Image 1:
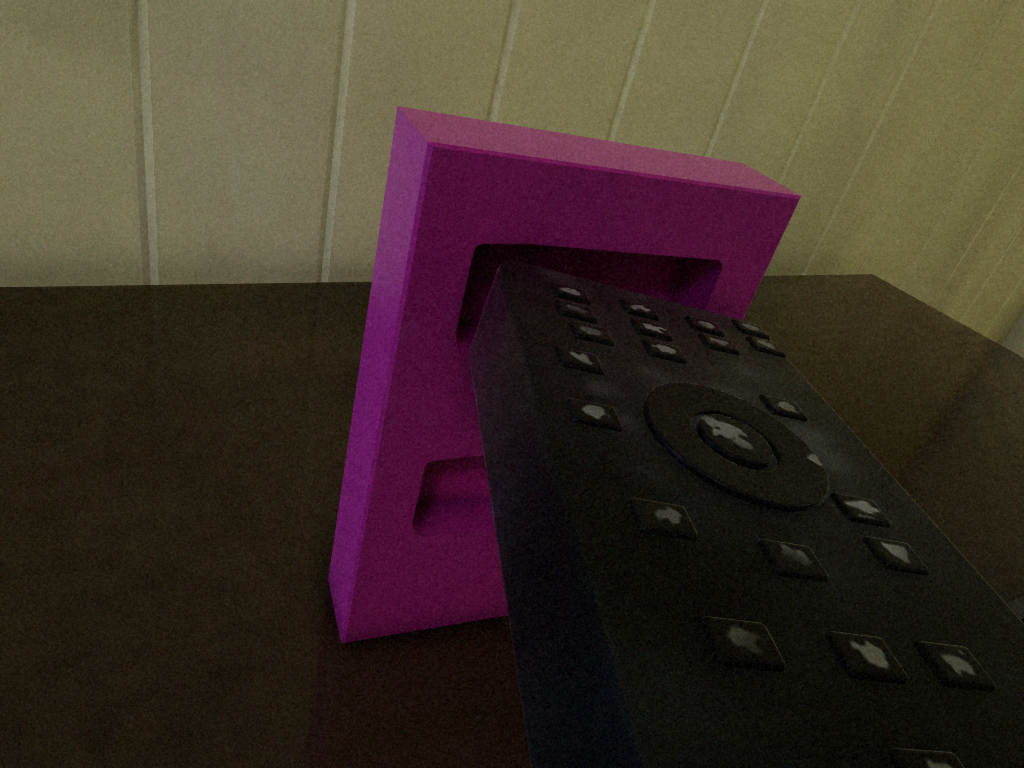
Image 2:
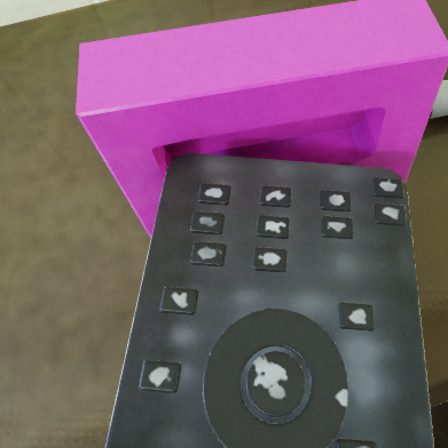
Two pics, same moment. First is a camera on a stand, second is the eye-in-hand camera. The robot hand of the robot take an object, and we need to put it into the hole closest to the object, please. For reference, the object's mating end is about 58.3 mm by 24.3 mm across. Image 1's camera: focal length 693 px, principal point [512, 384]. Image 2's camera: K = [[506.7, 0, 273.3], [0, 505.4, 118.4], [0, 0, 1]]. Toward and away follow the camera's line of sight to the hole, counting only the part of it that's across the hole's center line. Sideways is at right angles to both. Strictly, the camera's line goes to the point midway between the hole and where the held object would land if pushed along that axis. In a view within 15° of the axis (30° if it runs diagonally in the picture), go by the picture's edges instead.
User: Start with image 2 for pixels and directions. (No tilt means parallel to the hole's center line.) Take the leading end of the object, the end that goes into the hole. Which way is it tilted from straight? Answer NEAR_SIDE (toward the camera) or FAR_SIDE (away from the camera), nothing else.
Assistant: FAR_SIDE

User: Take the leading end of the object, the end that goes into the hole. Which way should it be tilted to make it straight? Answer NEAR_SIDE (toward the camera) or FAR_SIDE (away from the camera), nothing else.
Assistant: NEAR_SIDE

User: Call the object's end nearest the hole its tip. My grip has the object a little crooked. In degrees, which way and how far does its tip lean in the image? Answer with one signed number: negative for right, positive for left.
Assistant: -13.9°

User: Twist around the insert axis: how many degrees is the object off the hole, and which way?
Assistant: 4.9°, clockwise

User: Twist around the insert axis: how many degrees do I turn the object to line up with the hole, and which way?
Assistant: 4.9°, counterclockwise

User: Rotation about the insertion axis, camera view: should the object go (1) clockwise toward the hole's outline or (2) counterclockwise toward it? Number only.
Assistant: 2

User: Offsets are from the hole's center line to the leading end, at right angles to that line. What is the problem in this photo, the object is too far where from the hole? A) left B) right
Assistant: B

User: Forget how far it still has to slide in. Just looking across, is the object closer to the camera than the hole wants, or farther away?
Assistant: farther away

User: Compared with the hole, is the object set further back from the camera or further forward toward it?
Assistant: Further back
